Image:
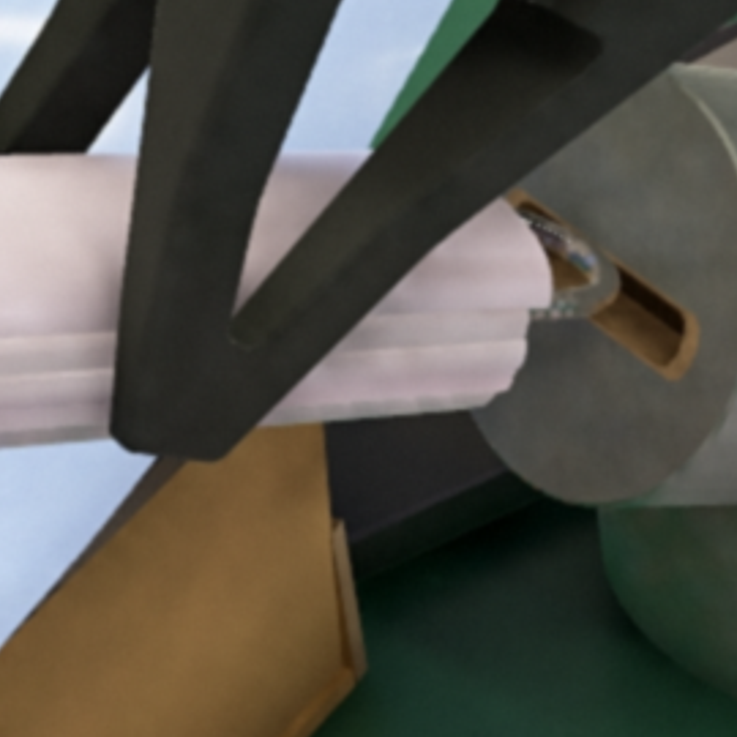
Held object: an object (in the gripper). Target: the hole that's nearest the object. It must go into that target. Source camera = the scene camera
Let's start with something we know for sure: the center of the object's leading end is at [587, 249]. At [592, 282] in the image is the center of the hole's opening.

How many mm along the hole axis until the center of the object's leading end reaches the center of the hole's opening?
0.6 mm
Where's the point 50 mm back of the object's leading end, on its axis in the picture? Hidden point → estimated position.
[276, 263]
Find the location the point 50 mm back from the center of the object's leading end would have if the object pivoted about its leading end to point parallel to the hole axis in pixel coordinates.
[275, 233]
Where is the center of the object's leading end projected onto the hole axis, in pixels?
[589, 282]
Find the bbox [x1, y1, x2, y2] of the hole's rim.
[500, 194, 691, 375]
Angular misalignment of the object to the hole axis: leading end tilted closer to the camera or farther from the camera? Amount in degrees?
0 degrees
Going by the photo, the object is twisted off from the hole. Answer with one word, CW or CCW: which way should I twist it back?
CW
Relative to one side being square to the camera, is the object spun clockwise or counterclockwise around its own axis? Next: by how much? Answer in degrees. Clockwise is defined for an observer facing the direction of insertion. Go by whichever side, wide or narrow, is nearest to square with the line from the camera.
clockwise, 27 degrees
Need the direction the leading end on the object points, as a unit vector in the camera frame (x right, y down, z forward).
[0.72, -0.08, 0.69]
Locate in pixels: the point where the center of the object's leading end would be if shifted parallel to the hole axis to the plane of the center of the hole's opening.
[591, 249]
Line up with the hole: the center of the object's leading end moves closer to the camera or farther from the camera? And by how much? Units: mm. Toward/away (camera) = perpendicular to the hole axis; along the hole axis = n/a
closer, 0.5 mm
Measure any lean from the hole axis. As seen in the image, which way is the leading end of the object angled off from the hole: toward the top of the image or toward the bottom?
top
